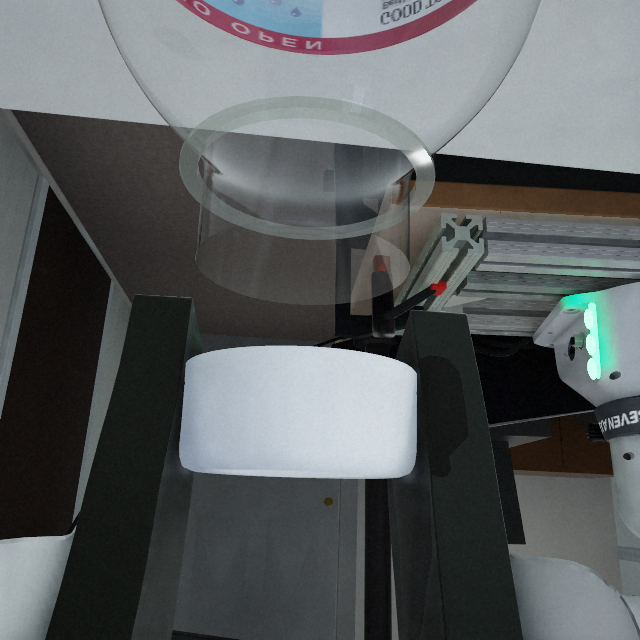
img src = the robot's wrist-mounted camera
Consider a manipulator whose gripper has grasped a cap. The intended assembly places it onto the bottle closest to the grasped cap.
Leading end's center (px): [300, 374]
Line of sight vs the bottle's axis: 67°
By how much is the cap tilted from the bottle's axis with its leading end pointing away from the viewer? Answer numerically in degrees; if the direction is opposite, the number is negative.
-1
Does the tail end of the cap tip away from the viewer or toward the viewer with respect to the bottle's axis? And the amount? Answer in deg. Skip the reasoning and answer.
Away, 1°
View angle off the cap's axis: 78°
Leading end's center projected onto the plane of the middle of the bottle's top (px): [303, 307]
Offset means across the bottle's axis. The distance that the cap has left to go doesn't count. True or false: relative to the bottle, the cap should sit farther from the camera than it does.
False
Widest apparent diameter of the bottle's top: 214 px
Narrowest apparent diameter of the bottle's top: 84 px
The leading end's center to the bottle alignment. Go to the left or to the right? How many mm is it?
Left, 0.4 mm
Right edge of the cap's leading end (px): [416, 378]
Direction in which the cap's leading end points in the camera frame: [0.03, -0.96, 0.29]
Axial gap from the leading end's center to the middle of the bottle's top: 8.5 mm
